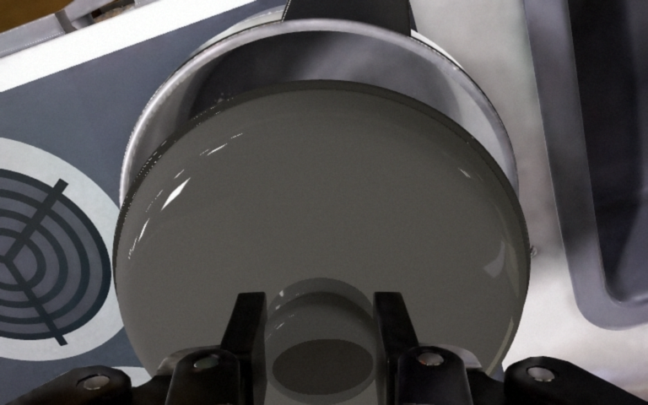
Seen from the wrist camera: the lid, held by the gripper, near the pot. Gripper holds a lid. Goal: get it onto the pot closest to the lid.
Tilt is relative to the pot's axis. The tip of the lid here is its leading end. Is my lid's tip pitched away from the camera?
Yes.

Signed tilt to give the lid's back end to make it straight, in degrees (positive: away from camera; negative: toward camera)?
+3°

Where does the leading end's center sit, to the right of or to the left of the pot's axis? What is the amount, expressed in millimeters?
0 mm

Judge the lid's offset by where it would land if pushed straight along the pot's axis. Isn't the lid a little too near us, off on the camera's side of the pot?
No

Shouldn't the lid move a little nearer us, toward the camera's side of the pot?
Yes

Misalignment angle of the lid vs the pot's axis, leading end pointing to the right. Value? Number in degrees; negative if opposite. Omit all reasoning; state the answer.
1

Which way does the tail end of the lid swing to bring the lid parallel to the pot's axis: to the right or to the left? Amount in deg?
1 degree right
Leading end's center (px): (321, 282)
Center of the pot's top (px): (319, 224)
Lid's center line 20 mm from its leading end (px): (321, 322)
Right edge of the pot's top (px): (518, 223)
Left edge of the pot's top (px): (120, 226)
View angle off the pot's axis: 30 degrees
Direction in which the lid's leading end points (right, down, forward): [0.00, -0.41, 0.91]
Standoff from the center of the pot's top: 16 mm
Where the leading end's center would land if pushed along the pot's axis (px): (321, 252)
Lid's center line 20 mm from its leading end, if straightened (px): (321, 326)
